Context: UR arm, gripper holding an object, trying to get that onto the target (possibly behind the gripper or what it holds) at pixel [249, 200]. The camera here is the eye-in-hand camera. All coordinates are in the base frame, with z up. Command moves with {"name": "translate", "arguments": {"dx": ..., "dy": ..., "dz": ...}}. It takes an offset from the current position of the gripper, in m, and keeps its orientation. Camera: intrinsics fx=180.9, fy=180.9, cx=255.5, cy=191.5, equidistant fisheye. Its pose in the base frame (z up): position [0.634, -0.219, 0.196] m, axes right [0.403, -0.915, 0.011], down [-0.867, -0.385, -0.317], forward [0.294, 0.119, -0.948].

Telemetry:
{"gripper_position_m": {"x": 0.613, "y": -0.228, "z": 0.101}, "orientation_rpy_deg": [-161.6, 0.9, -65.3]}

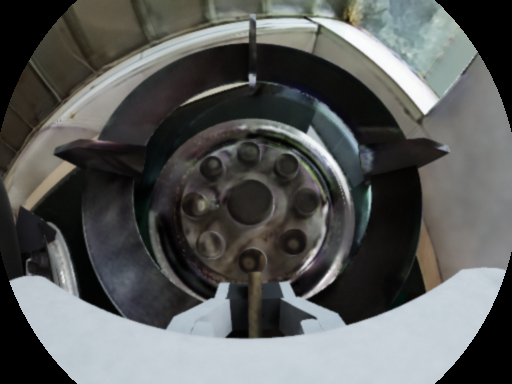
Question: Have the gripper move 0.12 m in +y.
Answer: {"name": "translate", "arguments": {"dx": 0.000, "dy": 0.120, "dz": 0.000}}
